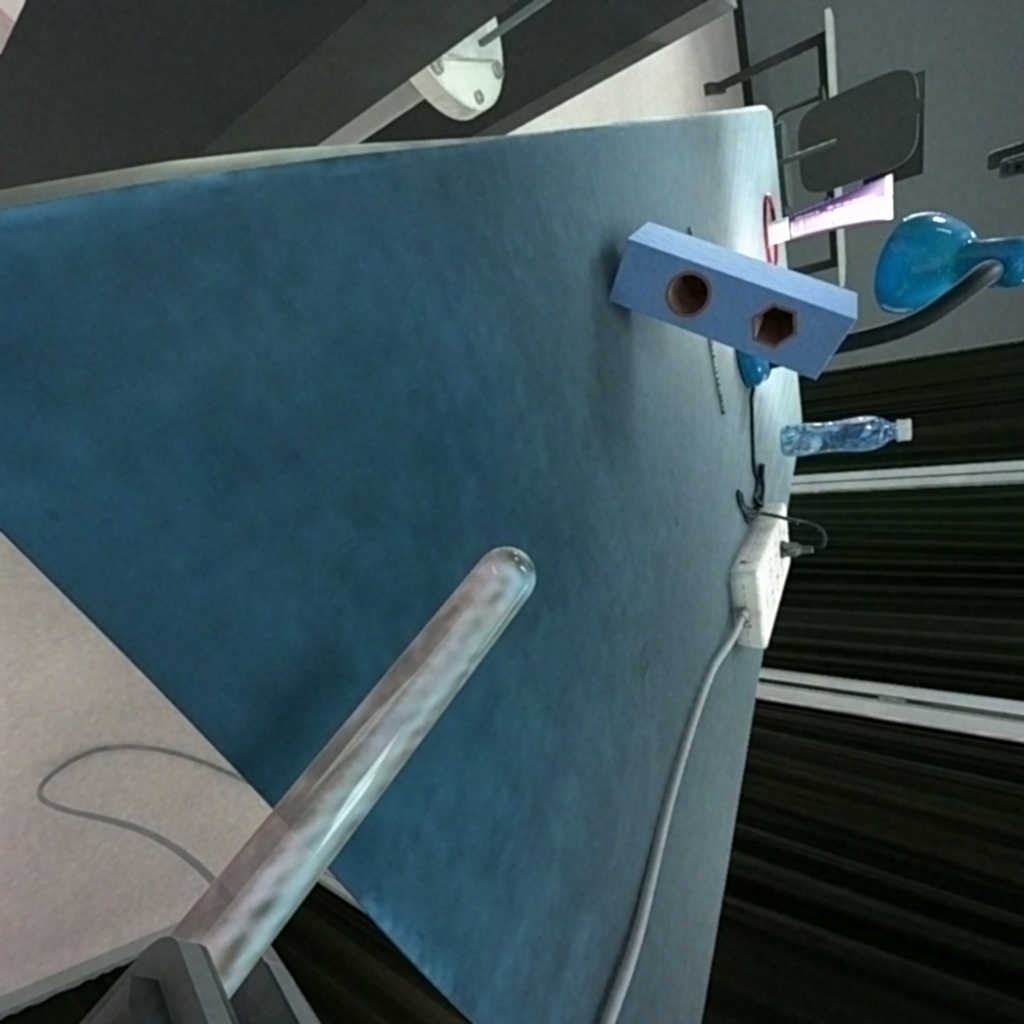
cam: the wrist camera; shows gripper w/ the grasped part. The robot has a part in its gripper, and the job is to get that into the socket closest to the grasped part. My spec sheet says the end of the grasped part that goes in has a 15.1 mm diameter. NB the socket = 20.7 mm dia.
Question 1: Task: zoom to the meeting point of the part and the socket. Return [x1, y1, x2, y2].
[310, 240, 870, 800]
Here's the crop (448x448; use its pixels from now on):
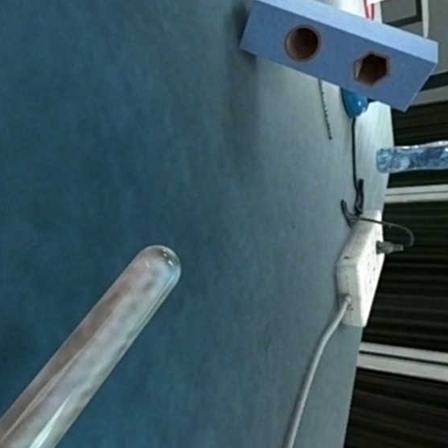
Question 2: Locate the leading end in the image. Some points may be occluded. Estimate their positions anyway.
[170, 252]
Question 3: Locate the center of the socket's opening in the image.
[302, 43]
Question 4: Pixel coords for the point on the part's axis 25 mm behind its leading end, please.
[123, 311]
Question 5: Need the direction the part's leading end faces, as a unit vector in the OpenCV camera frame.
[0.58, -0.68, 0.45]
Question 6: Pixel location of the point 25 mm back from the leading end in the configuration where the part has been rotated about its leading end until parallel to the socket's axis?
[132, 308]
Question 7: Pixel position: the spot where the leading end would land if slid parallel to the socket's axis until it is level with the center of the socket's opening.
[307, 47]
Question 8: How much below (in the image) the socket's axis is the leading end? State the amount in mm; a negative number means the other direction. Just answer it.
1.7
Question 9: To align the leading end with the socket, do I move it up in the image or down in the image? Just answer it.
up
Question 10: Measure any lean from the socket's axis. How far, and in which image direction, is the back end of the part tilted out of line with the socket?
9° to the left
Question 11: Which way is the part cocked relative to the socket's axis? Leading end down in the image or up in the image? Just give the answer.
up
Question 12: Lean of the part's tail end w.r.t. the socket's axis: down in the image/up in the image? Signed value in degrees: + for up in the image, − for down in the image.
-12
